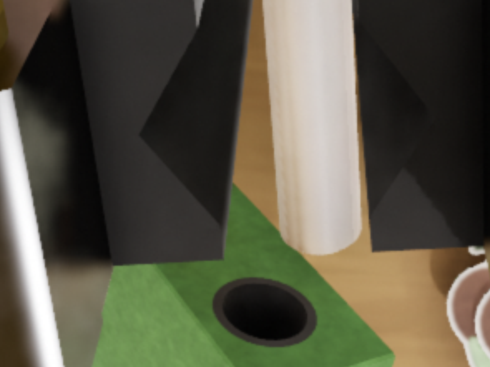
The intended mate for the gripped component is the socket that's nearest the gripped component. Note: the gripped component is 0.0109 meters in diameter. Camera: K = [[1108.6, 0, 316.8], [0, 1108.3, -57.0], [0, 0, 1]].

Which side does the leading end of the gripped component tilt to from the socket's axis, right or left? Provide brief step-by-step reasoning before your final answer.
Leading end at (321, 232)
30 mm back along its center line: (309, 32)
If it were straight, that would be at (370, 32)
The difference has a component of 59.4 px left
At about 7.93 px/mm, that's 59.4 / 7.93 = 7.5 mm
Its back end leans asin(7.5 / 30) = 14° that way, so its leading end points right
Final answer: right

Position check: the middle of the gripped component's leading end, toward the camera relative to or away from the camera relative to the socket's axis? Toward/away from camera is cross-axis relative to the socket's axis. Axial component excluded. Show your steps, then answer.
Leading end at (321, 232), socket at (265, 310)
Gap along the axis ≈ 11.6 mm
Pushed straight in, it lands at (303, 303)
Its miss has a component of 17.0 px away from the camera
Scale that way ≈ 4.53 px/mm
Offset = 17.0 / 4.53 = 3.8 mm
Final answer: away

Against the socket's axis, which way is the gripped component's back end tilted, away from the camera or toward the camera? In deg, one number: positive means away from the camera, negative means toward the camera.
-5
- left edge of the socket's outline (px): (222, 299)
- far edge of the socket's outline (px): (271, 285)
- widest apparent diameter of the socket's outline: 87 px
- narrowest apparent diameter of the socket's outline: 54 px
